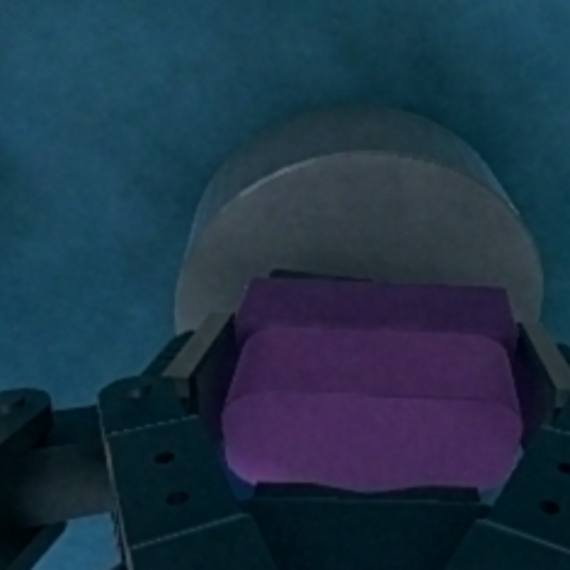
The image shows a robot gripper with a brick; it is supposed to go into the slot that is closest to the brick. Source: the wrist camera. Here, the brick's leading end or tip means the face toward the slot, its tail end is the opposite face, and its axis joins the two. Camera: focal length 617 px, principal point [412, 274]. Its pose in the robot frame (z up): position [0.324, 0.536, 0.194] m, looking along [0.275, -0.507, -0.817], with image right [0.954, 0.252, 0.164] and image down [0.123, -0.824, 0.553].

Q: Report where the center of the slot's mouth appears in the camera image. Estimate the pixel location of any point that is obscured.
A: [367, 323]

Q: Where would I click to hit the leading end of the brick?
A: [377, 332]

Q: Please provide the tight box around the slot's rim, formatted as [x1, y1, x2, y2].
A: [256, 267, 477, 369]

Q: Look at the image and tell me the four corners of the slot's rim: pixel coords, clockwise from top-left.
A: [270, 267], [477, 293], [449, 369], [256, 352]

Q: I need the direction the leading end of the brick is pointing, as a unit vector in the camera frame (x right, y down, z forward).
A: [-0.02, -0.55, 0.84]

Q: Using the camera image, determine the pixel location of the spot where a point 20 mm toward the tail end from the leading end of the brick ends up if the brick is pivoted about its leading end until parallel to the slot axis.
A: [387, 385]

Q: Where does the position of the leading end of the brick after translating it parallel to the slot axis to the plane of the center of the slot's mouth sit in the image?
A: [366, 269]

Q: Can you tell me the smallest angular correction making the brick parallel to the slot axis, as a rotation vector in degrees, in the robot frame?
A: [-1, 8, 0]

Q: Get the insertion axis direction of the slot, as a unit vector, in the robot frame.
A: [0.00, 0.00, -1.00]

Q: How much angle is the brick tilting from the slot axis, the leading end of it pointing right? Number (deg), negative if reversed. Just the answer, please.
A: 8.2

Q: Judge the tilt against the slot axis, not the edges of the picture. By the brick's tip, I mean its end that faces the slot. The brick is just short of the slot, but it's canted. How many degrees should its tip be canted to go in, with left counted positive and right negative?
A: +8.2°

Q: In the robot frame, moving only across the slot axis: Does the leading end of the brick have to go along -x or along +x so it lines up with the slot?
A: +x

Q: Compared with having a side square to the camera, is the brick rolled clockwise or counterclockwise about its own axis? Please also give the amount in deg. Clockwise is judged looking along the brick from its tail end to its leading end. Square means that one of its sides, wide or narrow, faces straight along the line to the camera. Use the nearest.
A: 0.3° counterclockwise

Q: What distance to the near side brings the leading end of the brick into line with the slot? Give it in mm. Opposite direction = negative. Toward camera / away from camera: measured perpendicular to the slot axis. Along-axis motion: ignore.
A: -20

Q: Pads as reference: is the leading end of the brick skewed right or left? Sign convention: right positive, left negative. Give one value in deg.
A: -0.3

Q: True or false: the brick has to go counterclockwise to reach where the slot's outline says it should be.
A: False.

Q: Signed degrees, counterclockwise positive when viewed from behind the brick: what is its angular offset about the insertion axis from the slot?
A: +11.2
